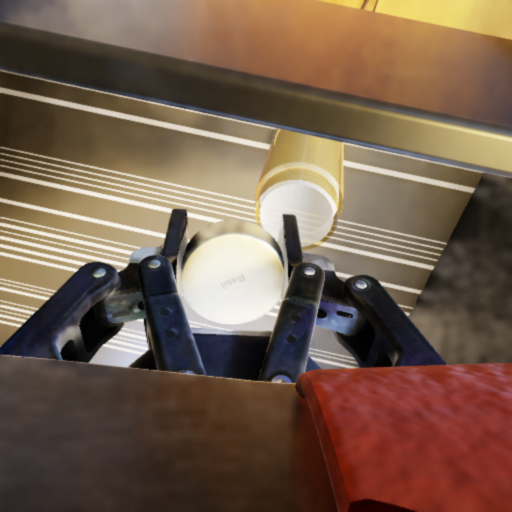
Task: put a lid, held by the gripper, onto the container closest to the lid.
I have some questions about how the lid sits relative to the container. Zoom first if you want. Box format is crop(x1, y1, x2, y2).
crop(120, 110, 420, 410)
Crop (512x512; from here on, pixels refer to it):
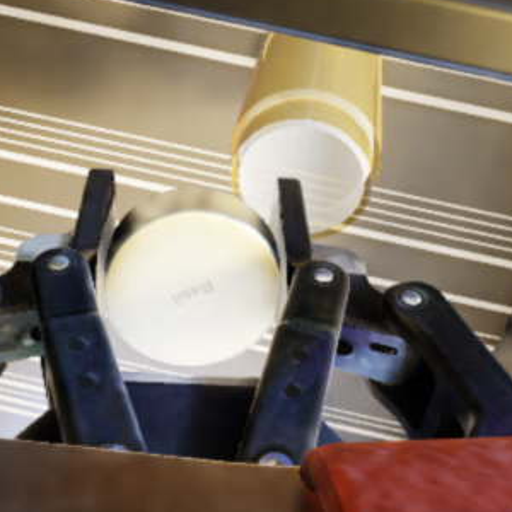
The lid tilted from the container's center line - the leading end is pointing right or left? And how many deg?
left, 10°
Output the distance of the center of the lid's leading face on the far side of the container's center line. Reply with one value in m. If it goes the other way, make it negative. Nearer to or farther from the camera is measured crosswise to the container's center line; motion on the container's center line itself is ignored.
+0.0127
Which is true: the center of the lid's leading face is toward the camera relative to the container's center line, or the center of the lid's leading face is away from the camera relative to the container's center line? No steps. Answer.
away
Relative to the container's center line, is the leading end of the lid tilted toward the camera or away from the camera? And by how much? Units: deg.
away, 12°
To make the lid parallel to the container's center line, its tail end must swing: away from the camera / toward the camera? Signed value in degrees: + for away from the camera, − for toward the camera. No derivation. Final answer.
+12
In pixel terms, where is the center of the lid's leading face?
(192, 266)
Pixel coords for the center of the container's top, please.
(303, 161)
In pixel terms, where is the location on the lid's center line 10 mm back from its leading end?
(193, 286)
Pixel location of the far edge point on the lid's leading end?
(180, 338)
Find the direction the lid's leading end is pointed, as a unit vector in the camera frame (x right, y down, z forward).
[-0.05, -0.46, 0.89]
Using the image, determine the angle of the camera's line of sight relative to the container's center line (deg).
31°
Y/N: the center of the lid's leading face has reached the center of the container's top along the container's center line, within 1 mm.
no
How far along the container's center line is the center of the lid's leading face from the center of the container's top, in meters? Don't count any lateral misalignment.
0.0419 m
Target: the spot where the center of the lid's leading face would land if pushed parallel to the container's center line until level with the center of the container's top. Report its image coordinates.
(220, 179)
